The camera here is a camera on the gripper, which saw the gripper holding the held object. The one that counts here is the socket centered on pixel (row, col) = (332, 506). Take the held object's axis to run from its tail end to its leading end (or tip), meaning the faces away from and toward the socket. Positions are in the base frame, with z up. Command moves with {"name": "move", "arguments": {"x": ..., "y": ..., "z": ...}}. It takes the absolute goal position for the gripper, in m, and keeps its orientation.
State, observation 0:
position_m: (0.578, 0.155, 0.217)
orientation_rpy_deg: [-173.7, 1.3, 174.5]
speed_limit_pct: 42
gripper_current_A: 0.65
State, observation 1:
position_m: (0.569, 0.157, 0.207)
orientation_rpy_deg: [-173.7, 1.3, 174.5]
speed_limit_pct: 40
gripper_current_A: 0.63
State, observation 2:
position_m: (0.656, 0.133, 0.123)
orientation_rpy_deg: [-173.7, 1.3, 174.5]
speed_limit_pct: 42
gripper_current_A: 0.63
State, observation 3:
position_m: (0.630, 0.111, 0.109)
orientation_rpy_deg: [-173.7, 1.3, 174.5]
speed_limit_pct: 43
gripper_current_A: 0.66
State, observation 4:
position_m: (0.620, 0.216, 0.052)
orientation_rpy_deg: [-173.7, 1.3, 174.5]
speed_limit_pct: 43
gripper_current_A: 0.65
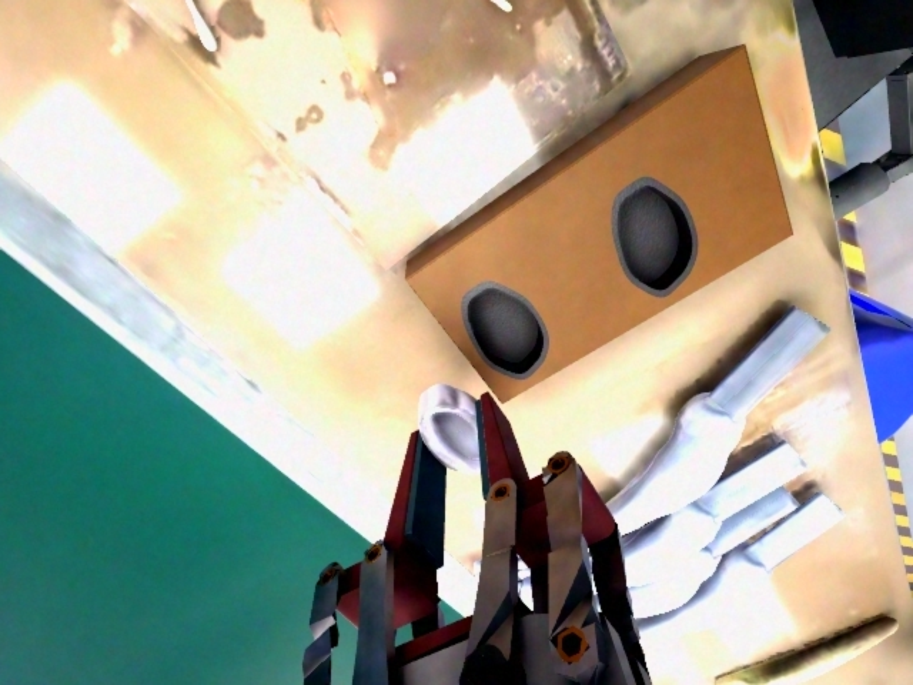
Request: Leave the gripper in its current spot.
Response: {"name": "move", "arguments": {"x": 0.620, "y": 0.216, "z": 0.052}}
